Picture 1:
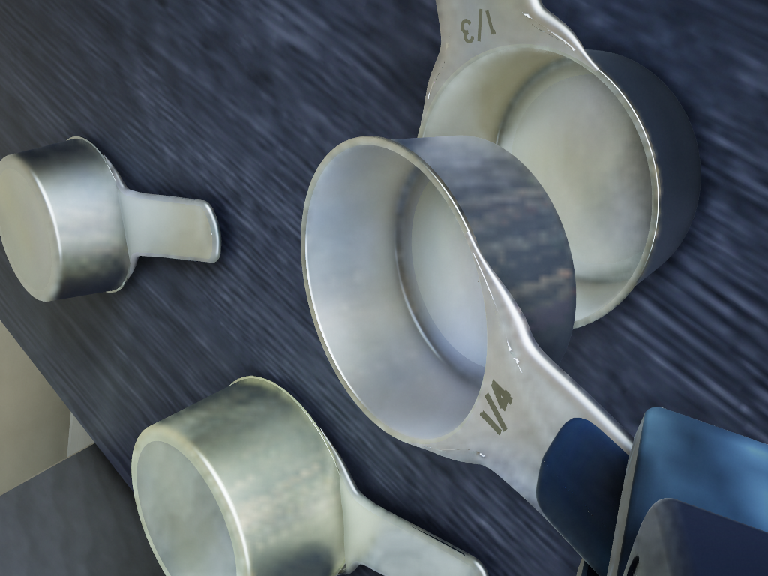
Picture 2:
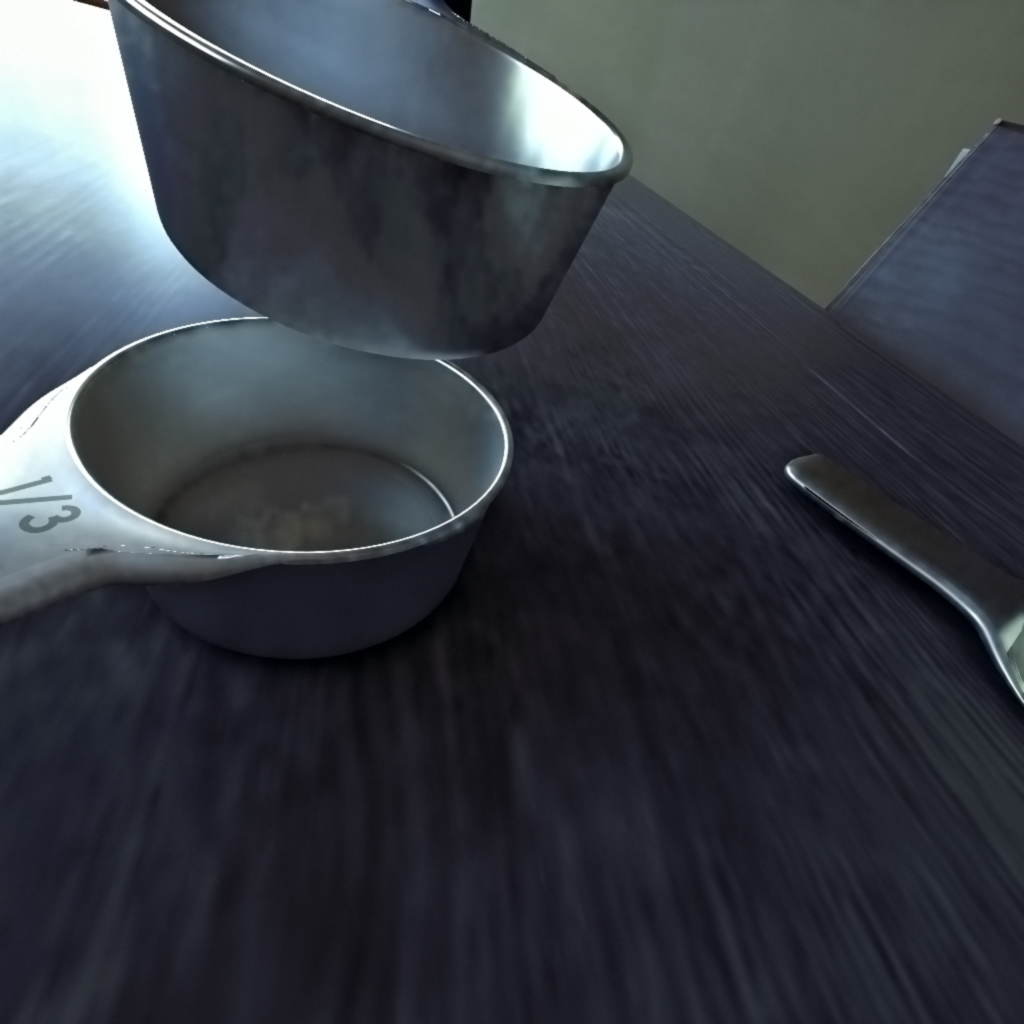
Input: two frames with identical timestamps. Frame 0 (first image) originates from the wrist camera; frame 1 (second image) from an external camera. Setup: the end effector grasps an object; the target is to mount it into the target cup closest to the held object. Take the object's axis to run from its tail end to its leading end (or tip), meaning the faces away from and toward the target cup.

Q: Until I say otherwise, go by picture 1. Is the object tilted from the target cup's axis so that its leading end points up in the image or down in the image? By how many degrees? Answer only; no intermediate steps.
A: 3° down

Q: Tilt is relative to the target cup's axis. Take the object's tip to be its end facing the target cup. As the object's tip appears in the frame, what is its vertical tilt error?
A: Tip tilted down

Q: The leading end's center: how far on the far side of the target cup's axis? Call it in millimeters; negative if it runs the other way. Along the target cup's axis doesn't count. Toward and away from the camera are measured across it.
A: -0.6

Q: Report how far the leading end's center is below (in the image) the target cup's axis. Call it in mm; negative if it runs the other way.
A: 12.3

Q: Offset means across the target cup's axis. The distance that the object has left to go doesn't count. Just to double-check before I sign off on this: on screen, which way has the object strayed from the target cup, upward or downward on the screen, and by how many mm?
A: Downward, 12.3 mm

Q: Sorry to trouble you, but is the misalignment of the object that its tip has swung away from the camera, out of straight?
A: No

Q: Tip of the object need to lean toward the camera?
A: No
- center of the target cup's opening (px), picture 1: (522, 192)
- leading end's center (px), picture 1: (479, 267)
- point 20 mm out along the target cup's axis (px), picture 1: (466, 209)
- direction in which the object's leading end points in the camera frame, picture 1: [0.80, -0.23, 0.55]
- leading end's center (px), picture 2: (374, 250)
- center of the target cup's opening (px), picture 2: (316, 407)
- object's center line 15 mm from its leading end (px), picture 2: (390, 140)
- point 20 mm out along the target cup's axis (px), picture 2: (315, 283)
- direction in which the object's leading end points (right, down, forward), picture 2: [-0.33, 0.62, 0.71]
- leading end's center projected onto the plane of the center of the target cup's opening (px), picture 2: (366, 382)
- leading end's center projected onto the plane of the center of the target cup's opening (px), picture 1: (541, 243)
